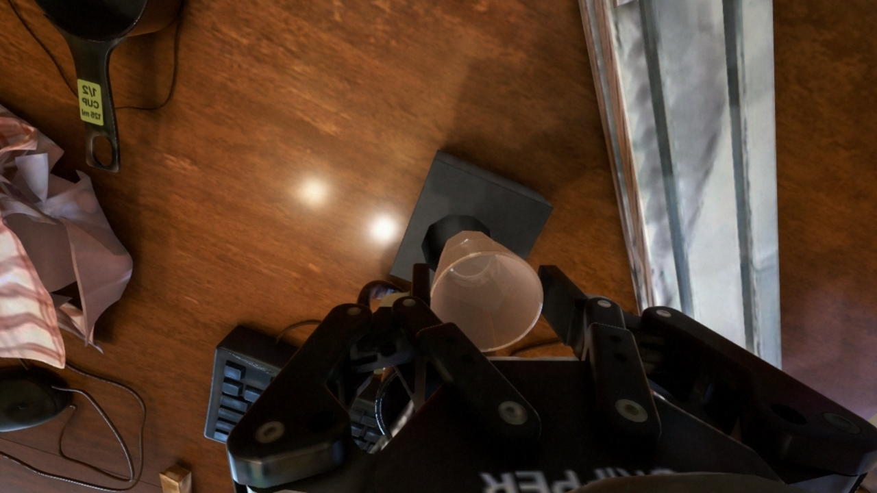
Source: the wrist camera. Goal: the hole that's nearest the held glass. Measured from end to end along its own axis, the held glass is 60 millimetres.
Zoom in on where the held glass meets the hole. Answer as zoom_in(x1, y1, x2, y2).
zoom_in(390, 180, 560, 350)
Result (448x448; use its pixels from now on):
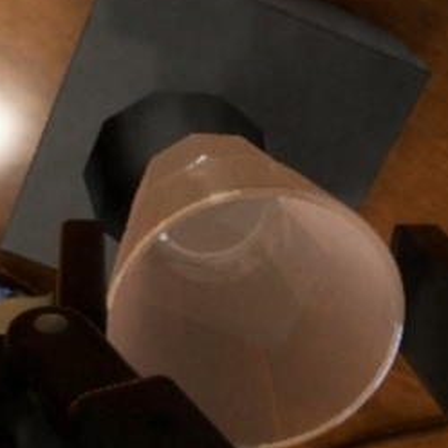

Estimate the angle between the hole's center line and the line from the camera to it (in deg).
22 degrees

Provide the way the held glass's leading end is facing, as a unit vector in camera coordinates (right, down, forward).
[-0.05, -0.35, 0.94]

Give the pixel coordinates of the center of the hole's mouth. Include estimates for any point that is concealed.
(179, 181)

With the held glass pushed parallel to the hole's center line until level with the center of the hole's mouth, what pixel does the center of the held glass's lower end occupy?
(207, 187)

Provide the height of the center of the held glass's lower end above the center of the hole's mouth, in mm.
8.7 mm

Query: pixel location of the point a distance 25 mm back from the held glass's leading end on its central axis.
(224, 245)

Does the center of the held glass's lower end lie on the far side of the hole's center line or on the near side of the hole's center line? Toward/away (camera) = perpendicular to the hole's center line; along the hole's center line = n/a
Far side

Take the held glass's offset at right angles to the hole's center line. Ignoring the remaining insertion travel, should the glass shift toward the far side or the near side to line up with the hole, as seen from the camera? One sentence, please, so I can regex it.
It should shift toward the near side.

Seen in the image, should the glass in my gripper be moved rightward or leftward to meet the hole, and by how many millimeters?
Leftward, 6.6 mm

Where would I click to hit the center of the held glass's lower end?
(208, 201)

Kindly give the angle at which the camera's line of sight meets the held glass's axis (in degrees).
24 degrees

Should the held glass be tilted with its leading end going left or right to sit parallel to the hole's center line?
Right

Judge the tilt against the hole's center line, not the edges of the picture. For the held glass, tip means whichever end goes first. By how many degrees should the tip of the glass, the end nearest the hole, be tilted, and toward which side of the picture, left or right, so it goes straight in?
6° to the right
